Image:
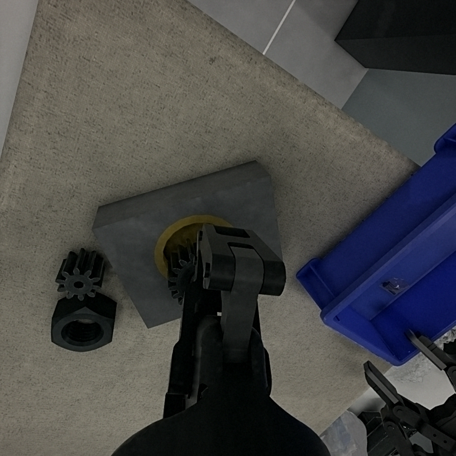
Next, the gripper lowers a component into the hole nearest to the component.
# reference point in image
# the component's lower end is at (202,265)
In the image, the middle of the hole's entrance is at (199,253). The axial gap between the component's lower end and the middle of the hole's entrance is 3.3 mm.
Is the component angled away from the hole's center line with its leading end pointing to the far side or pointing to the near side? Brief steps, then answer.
If it were straight, the component would be seen about 38° from end-on
It's seen about 35° from end-on
Its tail end leans 38 - 35 = 3° to the near side, so its leading end points to the far side
Answer: far side
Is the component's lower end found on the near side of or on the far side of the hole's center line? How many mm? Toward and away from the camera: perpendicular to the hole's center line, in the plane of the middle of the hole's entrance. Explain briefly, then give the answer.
Leading end at (202,265), hole at (199,253)
Gap along the axis ≈ 3.3 mm
Pushed straight in, it lands at (201,262)
Its miss has a component of 9.3 px to the far side
Scale that way ≈ 1.1 px/mm
Offset = 9.3 / 1.1 = 8.5 mm
Answer: far side, 8.5 mm
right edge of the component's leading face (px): (235,256)
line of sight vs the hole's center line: 36°
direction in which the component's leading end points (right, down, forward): [-0.22, -0.44, 0.87]
